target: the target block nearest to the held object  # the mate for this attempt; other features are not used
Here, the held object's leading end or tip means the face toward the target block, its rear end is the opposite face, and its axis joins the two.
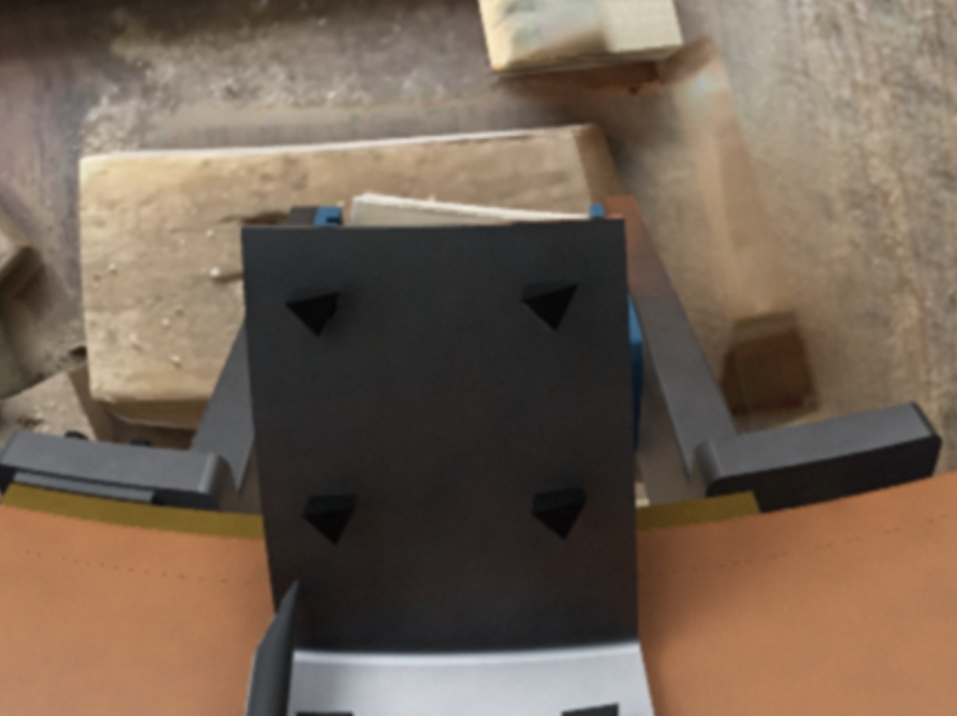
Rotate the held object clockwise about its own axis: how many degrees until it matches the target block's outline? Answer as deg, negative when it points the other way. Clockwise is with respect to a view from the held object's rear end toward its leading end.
-11
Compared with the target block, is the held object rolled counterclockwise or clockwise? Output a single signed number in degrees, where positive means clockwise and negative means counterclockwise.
11
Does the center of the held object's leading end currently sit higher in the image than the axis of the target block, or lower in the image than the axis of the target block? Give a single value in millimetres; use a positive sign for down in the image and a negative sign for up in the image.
-5.4
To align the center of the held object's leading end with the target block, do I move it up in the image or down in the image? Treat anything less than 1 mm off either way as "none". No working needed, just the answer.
down
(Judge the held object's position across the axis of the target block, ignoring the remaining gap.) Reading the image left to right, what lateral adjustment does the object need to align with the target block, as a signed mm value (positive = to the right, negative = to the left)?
-28.5 mm
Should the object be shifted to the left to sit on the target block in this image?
Yes
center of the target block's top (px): (338, 280)
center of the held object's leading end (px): (470, 268)
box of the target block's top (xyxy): [77, 132, 640, 408]
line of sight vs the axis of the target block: 13°
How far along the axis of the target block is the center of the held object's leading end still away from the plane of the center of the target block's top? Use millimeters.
Hard to tell from nearly end-on: about 1 to 22 mm. A look from the side would help.
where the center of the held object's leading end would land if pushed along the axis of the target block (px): (473, 260)
